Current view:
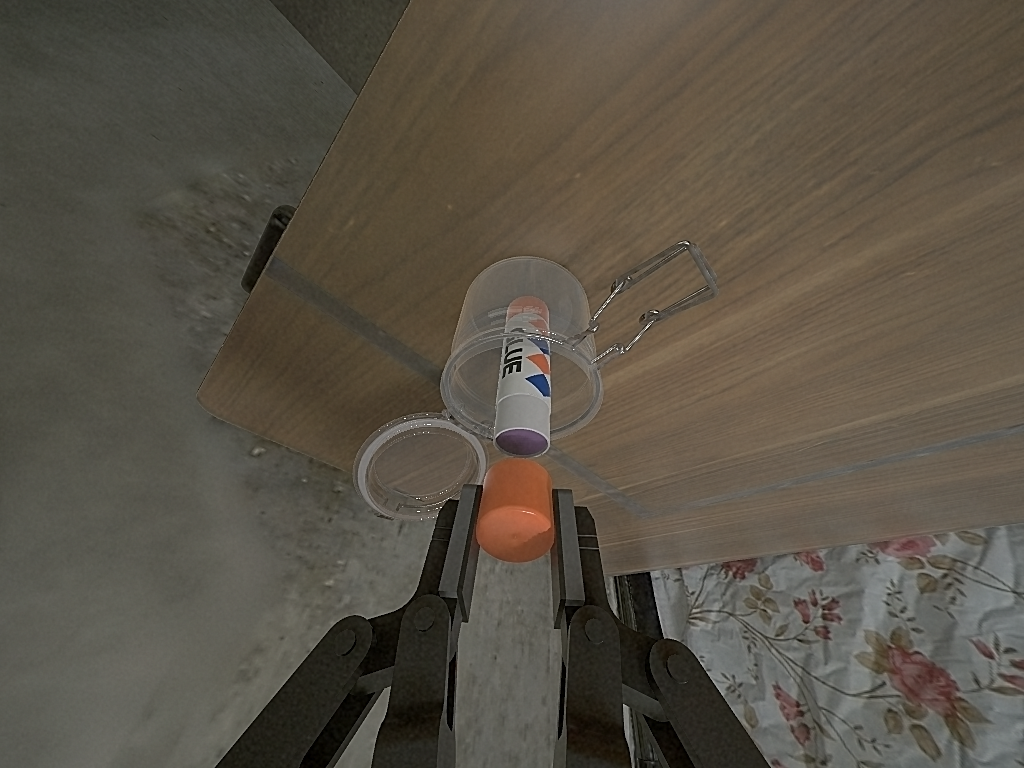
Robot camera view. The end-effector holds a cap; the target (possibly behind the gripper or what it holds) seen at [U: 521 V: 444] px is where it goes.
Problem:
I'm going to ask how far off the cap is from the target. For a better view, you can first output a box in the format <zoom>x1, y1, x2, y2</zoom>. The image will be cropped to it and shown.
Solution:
<zoom>440, 390, 620, 570</zoom>
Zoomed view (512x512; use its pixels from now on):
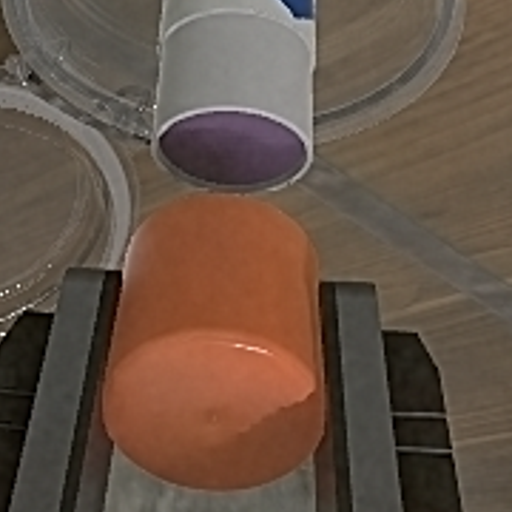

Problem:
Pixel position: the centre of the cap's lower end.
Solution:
[221, 270]

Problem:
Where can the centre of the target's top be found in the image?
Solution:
[231, 154]

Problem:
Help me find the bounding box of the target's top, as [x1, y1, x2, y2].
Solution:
[150, 108, 312, 195]

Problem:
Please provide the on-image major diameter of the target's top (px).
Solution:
163 px

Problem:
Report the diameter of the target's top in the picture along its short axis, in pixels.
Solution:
87 px

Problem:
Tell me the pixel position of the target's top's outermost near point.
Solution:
[234, 107]

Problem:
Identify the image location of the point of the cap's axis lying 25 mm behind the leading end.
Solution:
[212, 422]

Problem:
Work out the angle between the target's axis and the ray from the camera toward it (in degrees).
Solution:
58°

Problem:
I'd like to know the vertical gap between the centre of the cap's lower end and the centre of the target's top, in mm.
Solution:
18.9 mm

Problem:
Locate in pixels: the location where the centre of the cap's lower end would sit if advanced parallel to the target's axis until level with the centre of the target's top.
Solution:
[227, 154]

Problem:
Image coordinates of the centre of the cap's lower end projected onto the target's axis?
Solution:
[225, 270]

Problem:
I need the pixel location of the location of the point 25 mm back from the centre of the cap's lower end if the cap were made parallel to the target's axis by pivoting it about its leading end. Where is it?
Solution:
[211, 463]

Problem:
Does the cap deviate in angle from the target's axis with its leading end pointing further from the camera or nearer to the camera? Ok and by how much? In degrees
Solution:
Further, 22°

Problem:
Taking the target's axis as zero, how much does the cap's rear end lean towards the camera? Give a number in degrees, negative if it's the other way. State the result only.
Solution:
22
